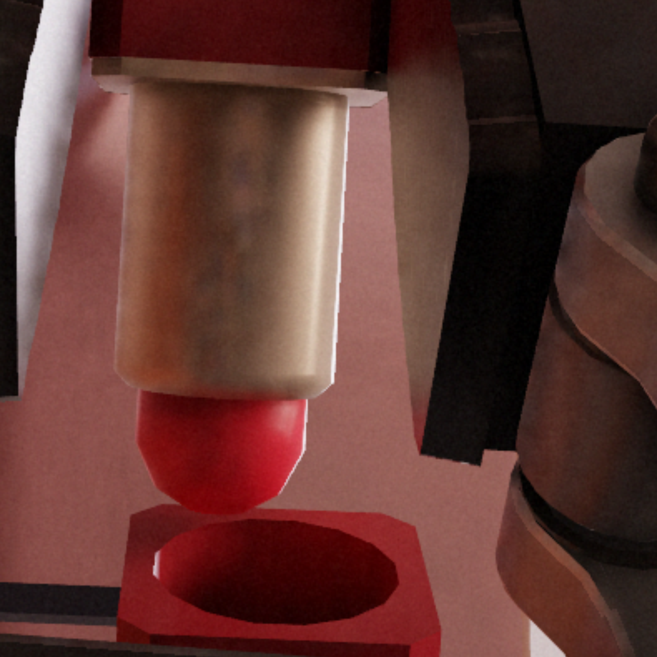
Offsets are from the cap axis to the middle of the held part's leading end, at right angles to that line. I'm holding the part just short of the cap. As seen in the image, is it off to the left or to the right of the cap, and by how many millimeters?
To the left, 4.3 mm
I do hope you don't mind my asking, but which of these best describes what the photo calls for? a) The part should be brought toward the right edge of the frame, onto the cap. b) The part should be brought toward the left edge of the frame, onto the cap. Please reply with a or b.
a
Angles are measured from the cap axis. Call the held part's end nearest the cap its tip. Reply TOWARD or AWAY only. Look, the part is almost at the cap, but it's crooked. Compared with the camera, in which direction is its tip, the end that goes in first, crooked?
TOWARD
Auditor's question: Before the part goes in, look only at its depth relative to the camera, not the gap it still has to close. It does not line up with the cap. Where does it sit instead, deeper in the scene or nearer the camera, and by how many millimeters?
Deeper in the scene, 4.9 mm
